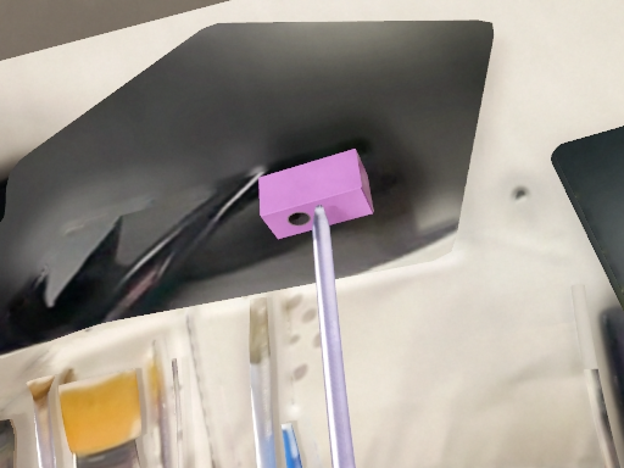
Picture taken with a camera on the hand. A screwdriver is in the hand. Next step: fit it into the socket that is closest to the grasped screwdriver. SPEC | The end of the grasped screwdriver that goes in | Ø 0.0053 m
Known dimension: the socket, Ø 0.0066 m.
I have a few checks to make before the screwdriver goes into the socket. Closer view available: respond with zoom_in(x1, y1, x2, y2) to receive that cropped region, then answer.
zoom_in(250, 130, 410, 290)
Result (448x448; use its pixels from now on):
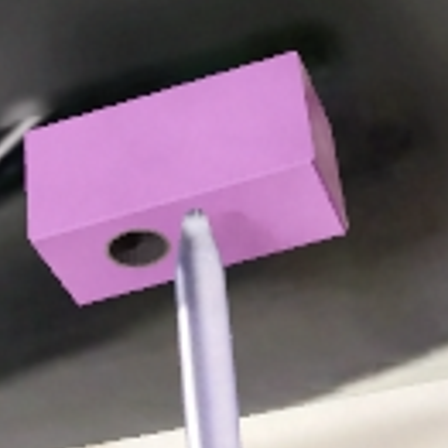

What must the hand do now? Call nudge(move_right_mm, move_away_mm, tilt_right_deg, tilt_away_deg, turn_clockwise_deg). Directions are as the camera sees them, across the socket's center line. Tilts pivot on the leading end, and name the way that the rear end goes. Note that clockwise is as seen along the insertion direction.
nudge(-6.6, 10.5, 1, -1, 0)

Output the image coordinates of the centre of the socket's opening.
(137, 248)

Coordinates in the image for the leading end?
(194, 215)

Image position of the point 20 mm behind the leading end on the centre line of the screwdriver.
(209, 375)

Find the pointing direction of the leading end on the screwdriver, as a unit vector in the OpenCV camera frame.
[-0.07, -0.83, 0.55]

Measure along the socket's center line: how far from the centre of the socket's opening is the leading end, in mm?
3.9 mm

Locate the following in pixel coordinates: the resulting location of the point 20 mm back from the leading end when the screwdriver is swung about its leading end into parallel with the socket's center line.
(211, 374)

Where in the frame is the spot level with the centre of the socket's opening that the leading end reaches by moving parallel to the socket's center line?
(191, 186)
